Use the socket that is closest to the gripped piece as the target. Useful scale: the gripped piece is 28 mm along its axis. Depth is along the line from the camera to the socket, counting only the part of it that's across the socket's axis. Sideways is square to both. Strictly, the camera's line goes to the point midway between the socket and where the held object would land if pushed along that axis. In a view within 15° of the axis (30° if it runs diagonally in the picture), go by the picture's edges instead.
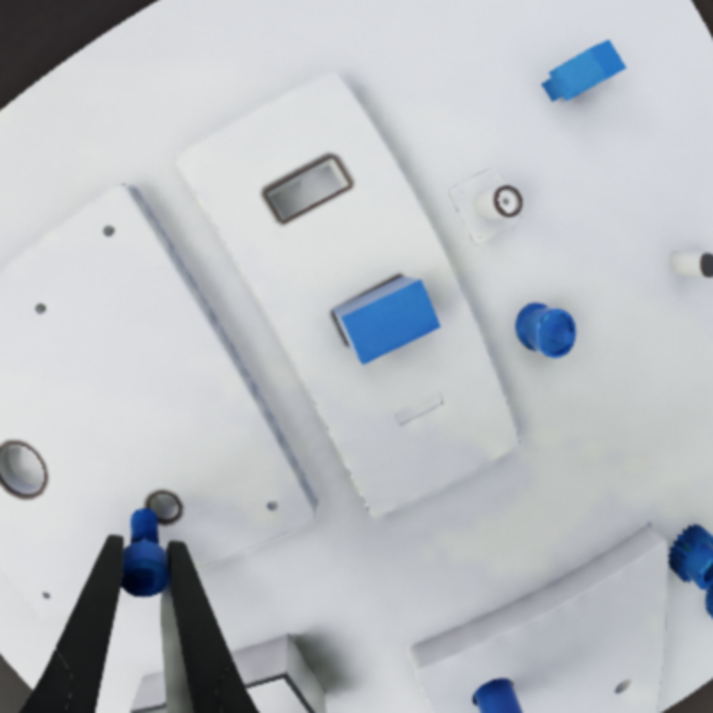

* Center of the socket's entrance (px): [163, 508]
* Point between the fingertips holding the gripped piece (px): [139, 545]
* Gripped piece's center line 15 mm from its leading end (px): [144, 548]
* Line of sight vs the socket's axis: 31.4°
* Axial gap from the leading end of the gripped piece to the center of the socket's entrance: 8 mm
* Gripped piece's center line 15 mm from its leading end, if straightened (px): [129, 545]
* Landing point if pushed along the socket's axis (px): [150, 506]
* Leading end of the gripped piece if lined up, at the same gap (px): [157, 520]
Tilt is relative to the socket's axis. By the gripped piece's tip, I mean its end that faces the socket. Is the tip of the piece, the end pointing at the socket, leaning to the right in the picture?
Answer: No
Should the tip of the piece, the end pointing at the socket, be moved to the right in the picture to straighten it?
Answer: Yes
